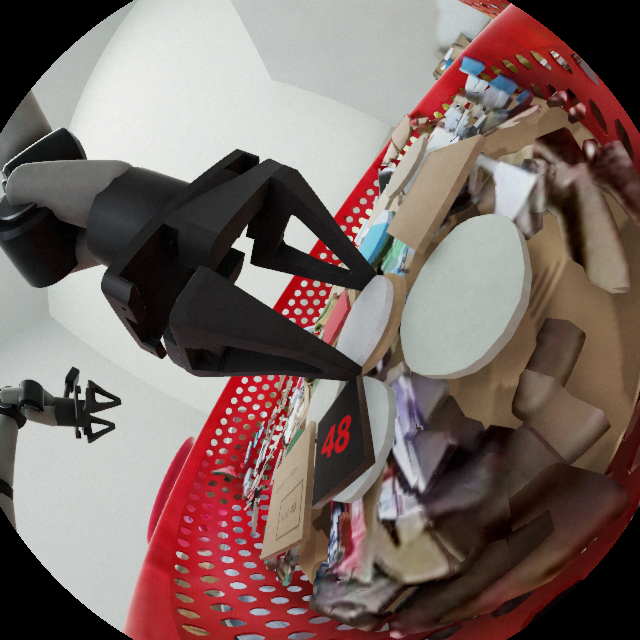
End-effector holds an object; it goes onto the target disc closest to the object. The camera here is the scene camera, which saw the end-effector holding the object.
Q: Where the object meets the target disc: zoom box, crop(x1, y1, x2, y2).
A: crop(230, 240, 460, 470)
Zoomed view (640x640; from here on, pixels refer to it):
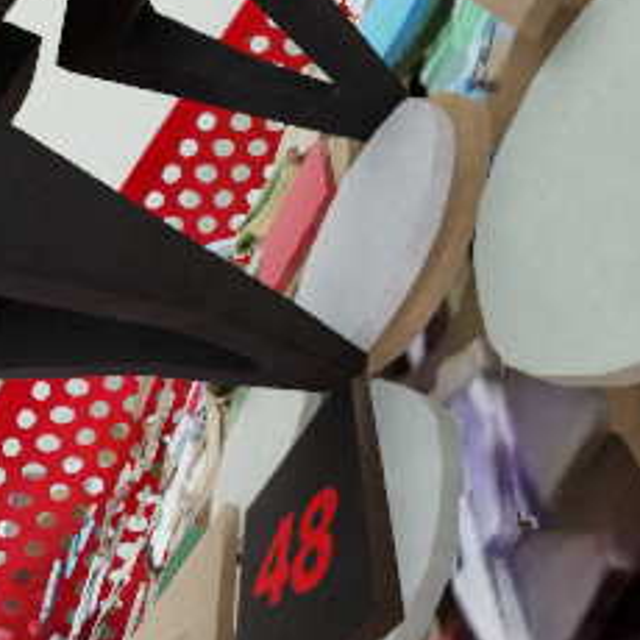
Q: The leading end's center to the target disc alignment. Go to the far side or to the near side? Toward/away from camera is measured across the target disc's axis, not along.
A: Far side
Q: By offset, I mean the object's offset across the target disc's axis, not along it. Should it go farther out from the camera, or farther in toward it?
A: Farther out from the camera, 2.5 mm.
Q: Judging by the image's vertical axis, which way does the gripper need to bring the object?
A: Up
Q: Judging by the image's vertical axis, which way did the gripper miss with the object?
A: Down
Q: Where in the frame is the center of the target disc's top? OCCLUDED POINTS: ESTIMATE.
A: (387, 226)
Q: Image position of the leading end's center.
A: (375, 235)
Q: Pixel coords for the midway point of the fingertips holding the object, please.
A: (379, 235)
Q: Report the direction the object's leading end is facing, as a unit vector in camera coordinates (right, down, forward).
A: [0.90, 0.41, 0.15]
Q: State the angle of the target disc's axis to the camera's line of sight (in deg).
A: 71
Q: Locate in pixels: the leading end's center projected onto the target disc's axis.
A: (377, 222)
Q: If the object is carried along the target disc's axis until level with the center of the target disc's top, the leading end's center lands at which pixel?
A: (385, 239)
